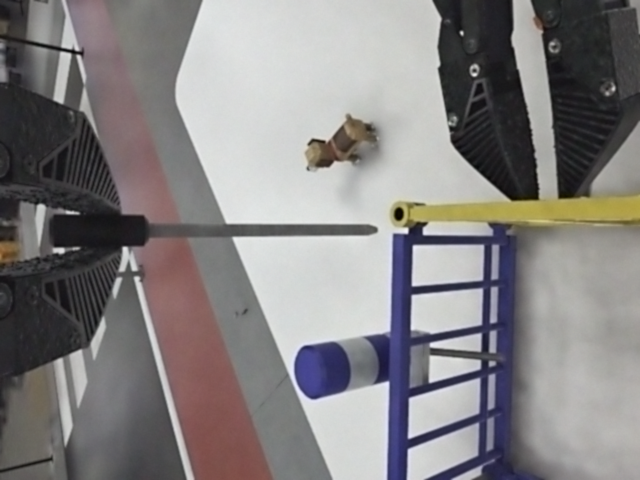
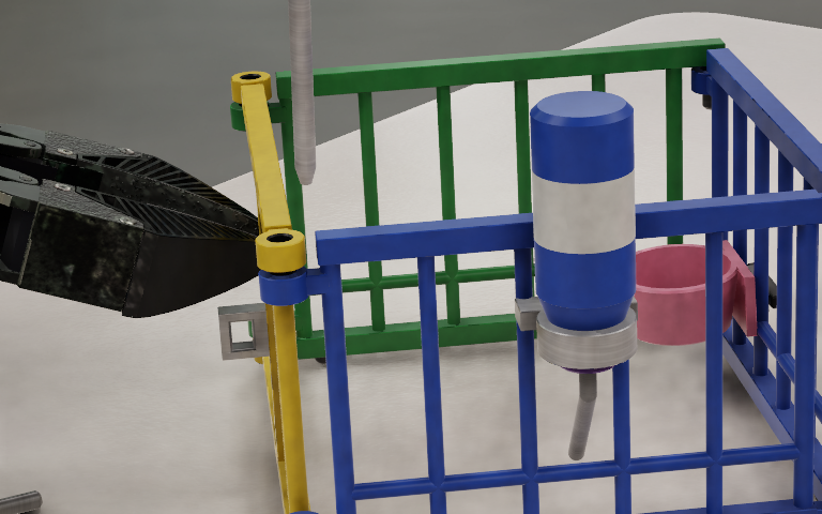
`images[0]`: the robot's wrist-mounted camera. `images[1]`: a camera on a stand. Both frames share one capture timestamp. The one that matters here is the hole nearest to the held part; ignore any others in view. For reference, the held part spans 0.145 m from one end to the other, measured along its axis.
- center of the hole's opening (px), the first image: (398, 214)
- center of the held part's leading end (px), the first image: (376, 229)
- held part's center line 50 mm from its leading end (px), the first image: (284, 230)
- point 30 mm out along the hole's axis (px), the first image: (356, 212)
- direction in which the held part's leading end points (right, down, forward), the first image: [0.90, -0.01, 0.44]
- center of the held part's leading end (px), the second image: (306, 182)
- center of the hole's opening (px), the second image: (279, 237)
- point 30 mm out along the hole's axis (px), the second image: (272, 136)
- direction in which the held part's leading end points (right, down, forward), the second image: [0.01, 0.85, 0.53]
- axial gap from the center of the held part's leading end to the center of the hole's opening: 16 mm
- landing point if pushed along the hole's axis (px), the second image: (309, 235)
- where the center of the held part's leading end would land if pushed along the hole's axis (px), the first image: (398, 230)
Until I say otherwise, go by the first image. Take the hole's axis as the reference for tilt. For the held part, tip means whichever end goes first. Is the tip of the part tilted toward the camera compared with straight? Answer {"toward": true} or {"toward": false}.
{"toward": true}
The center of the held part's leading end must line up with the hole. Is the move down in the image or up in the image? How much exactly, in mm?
up, 8 mm
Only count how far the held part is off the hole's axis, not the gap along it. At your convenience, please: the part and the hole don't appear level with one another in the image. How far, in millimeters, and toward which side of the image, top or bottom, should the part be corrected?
Toward the top, 8 mm
